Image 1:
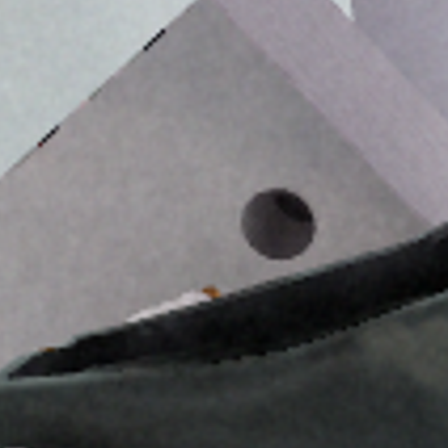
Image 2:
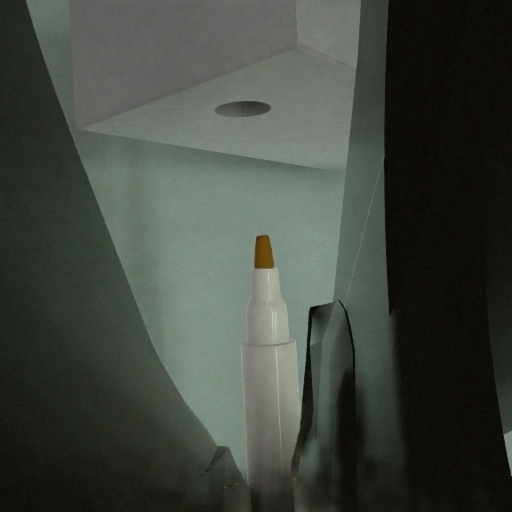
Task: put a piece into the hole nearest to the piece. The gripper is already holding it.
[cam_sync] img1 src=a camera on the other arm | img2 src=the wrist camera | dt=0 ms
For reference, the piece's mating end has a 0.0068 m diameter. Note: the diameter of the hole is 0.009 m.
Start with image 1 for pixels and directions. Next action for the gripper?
Shift the piece 2.6 mm right and 2.1 mm up in the image. Then slide it straight in.
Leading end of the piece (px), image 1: [212, 294]
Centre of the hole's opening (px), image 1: [278, 224]
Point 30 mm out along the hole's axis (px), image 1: [208, 307]
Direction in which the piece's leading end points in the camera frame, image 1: [0.08, -0.28, 0.96]
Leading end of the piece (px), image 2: [262, 235]
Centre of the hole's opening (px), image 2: [242, 109]
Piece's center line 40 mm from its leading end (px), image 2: [275, 480]
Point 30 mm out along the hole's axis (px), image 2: [253, 300]
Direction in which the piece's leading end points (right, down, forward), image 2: [-0.05, -1.00, -0.01]
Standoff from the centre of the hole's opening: 19.8 mm
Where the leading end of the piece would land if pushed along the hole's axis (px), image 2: [255, 113]
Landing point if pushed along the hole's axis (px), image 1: [257, 240]
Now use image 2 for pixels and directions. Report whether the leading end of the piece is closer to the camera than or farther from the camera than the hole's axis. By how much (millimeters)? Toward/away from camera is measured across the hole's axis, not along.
Farther, 2.6 mm
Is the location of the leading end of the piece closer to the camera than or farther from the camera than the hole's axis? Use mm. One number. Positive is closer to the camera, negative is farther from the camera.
-2.6
